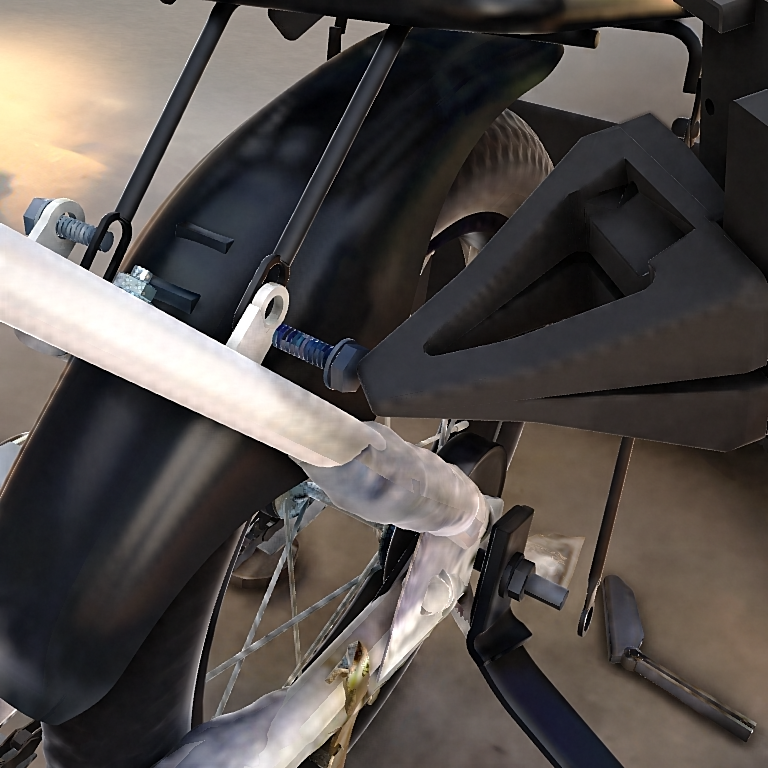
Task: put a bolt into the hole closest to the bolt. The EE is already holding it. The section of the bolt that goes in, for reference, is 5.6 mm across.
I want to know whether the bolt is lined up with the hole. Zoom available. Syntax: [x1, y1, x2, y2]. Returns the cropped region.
[180, 230, 400, 450]
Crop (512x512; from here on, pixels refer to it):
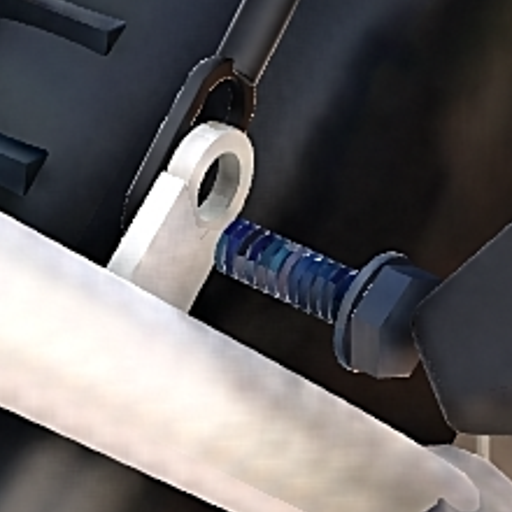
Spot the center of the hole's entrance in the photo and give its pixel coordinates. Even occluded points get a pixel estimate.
(219, 186)
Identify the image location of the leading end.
(232, 245)
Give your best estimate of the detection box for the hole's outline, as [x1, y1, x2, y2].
[198, 152, 239, 220]
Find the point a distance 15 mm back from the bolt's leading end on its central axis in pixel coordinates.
(354, 302)
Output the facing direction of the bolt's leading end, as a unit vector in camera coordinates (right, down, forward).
[-0.82, -0.38, 0.43]
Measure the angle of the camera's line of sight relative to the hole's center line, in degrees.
59.8
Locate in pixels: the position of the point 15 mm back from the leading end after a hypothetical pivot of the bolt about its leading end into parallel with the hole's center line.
(361, 295)
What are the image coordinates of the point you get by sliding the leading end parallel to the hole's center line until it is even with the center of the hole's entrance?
(182, 226)
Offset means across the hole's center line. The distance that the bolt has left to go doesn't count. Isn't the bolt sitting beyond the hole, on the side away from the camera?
No
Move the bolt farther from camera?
Yes
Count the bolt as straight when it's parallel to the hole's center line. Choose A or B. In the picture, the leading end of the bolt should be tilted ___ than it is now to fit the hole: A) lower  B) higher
A
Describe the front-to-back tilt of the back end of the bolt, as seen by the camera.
Leaning toward the camera
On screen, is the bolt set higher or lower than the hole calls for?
lower
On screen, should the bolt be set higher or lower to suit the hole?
higher
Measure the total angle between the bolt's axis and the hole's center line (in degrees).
4.4
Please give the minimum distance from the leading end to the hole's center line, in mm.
6.4
